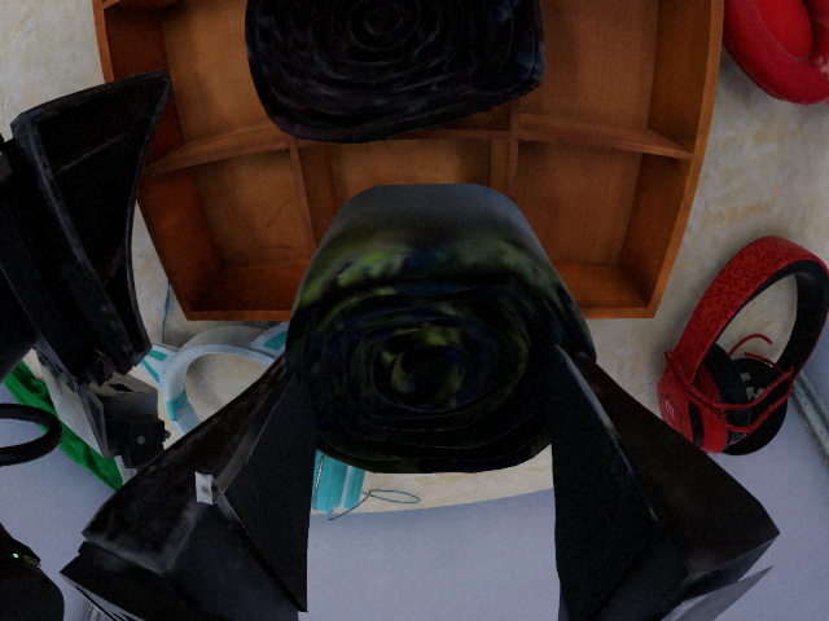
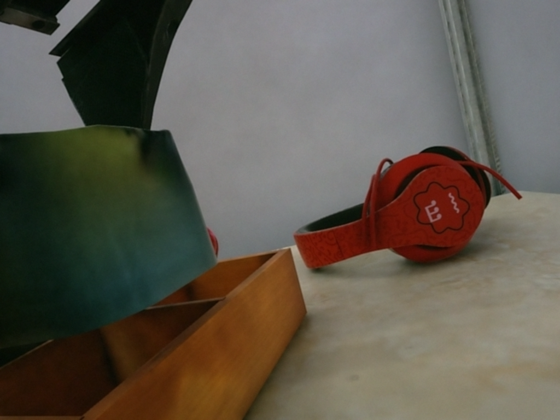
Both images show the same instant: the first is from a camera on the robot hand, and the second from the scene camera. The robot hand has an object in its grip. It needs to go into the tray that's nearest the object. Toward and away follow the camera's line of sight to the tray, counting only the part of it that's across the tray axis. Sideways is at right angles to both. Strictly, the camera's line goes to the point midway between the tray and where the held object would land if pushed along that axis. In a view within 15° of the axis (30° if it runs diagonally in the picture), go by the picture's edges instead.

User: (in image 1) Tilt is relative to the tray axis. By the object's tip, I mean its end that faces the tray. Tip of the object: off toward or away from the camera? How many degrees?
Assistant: Away, 3.2°
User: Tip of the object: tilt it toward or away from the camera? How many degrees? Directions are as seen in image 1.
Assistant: Toward, 3.2°
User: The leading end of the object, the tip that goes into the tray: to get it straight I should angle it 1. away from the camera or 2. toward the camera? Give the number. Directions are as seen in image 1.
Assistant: 2
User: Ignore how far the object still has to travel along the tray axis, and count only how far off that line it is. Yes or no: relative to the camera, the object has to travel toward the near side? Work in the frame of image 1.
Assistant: Yes
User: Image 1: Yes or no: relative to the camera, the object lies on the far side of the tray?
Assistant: Yes
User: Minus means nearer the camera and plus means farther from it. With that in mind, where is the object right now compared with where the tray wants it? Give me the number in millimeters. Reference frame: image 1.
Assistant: +10.7 mm
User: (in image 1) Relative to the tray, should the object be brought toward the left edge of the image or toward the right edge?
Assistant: It should be brought toward the left edge.
